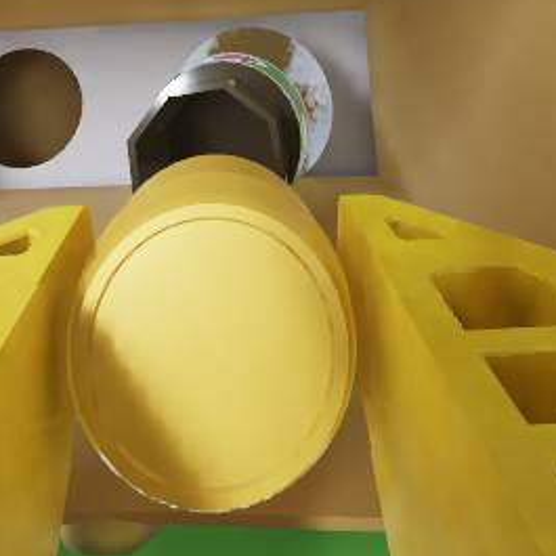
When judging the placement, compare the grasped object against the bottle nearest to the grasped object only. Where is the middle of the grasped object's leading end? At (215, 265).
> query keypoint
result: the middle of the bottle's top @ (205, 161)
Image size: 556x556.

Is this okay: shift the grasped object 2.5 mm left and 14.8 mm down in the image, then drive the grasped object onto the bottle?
No. That move goes the wrong way. Tilt the grasped object's rear end 6° left, pivoting on its leading end. Shift the grasped object 2.5 mm left and 14.8 mm up in the image. Then push it straight on.
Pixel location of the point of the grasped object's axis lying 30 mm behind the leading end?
(212, 336)
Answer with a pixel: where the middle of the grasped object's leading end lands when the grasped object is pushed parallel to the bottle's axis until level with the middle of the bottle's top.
(219, 254)
